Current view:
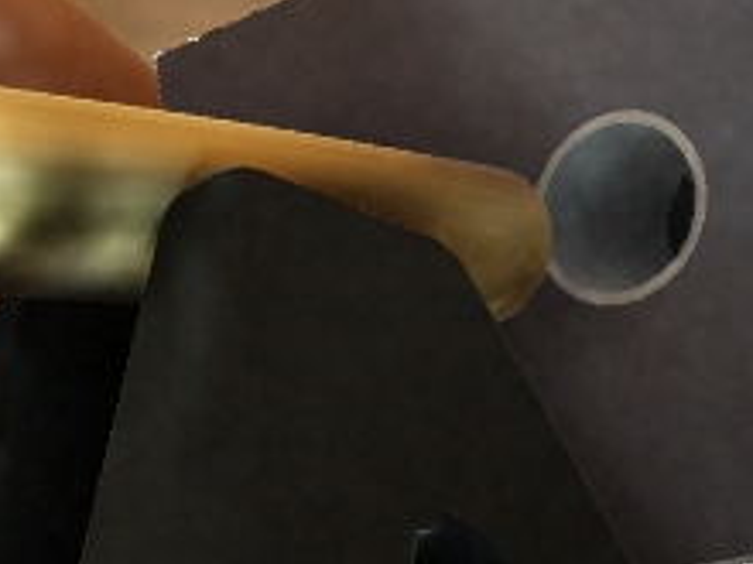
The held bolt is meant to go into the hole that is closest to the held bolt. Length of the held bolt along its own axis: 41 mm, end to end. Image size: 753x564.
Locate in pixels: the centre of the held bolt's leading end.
[492, 248]
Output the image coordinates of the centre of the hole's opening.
[617, 207]
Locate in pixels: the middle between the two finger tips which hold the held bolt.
[230, 250]
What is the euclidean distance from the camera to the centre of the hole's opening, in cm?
12.3 cm
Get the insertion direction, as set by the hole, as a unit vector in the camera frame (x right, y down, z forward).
[0.66, 0.09, 0.74]
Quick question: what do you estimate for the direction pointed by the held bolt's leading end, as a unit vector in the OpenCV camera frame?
[0.60, 0.10, 0.79]
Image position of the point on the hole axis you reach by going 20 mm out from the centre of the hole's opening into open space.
[343, 180]
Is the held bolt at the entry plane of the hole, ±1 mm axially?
No
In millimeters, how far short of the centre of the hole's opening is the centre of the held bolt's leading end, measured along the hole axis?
9.2 mm
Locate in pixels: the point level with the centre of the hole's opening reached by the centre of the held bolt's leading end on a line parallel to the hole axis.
[610, 257]
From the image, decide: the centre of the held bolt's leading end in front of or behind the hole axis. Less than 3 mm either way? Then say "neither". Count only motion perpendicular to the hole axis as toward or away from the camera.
neither
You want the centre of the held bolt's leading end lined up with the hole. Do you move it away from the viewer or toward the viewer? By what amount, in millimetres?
Toward, 0.2 mm
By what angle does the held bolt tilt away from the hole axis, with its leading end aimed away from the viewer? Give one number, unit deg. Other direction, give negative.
4.2
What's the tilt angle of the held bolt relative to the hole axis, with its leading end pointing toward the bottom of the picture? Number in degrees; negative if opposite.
1.2
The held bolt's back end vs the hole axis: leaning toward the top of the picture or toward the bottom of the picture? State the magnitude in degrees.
Up, 1.2 degrees
